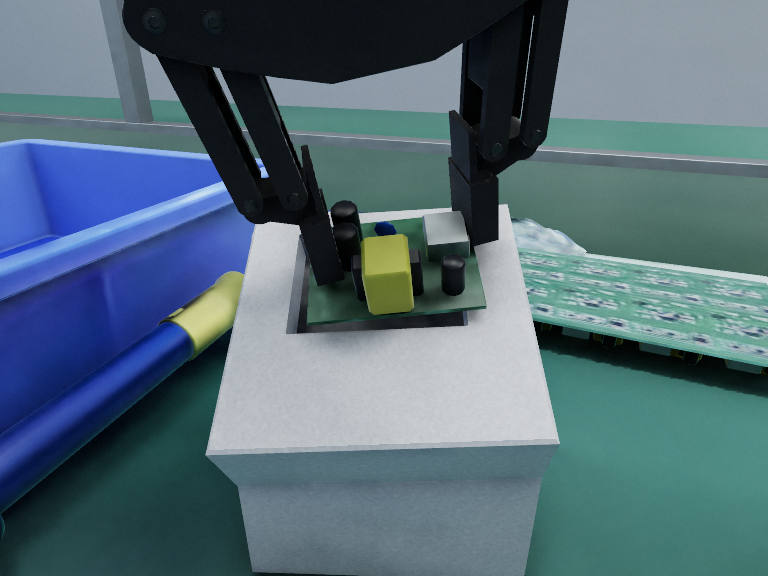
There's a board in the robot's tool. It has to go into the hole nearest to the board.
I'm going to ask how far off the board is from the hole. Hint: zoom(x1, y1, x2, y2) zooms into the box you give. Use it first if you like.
zoom(220, 70, 580, 430)
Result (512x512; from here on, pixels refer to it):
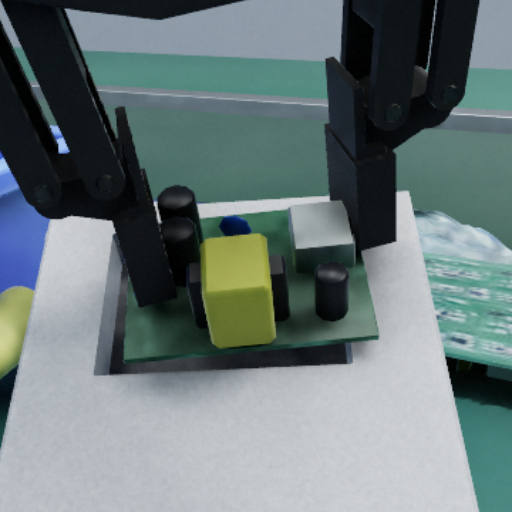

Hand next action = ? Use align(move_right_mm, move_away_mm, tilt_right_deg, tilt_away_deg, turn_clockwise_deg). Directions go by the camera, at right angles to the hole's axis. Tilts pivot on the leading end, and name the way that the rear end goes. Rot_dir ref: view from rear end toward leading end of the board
align(-5.0, -0.5, 1, -1, 3)

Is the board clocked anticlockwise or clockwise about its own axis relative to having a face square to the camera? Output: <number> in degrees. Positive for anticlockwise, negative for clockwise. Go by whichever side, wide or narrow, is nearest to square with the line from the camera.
-3

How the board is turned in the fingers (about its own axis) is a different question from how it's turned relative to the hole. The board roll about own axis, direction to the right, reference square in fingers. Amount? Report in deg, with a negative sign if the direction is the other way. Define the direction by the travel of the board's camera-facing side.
-11

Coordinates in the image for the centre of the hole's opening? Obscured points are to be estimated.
(222, 292)

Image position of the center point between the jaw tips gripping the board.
(256, 243)

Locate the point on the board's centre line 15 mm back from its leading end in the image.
(238, 227)

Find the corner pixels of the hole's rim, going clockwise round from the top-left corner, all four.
(112, 233), (335, 220), (353, 363), (93, 375)

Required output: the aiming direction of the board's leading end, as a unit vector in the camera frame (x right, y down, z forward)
[0.10, 0.62, 0.78]

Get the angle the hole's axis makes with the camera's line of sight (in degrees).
39°

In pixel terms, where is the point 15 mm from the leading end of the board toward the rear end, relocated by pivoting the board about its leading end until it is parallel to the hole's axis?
(239, 228)

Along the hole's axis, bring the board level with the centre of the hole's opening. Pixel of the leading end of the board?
(246, 288)

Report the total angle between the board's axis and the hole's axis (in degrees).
1°

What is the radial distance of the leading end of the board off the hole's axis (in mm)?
5.0 mm
